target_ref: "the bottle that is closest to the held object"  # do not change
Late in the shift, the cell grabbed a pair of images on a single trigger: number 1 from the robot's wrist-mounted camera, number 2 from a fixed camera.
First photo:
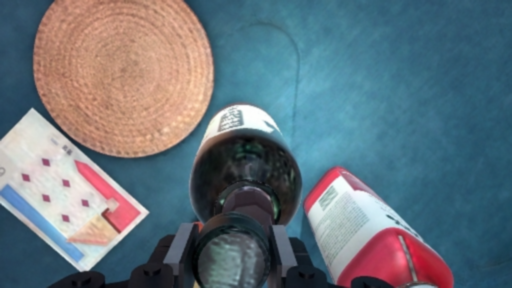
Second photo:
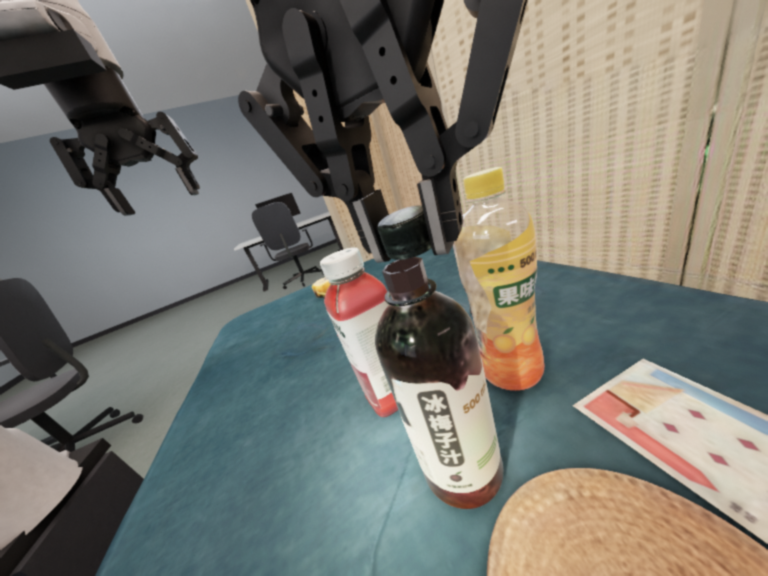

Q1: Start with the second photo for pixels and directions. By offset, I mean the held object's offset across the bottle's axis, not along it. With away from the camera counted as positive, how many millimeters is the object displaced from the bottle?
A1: 1 mm
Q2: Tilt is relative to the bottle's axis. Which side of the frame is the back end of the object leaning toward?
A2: Left
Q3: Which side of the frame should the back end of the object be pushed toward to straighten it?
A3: Right
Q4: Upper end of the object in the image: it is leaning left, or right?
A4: left
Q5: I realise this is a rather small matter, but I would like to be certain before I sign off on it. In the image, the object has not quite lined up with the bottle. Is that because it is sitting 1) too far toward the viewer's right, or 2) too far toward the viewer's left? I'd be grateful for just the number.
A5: 1
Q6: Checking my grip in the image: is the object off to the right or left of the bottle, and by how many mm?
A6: Right, 8 mm
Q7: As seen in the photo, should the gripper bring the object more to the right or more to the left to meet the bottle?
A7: It should bring it more to the left.
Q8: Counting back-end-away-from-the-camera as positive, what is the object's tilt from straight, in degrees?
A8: -6.4 degrees
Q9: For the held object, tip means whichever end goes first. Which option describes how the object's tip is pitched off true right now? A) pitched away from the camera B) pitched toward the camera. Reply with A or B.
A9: A
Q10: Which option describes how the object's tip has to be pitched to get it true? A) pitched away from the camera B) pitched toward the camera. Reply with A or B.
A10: B
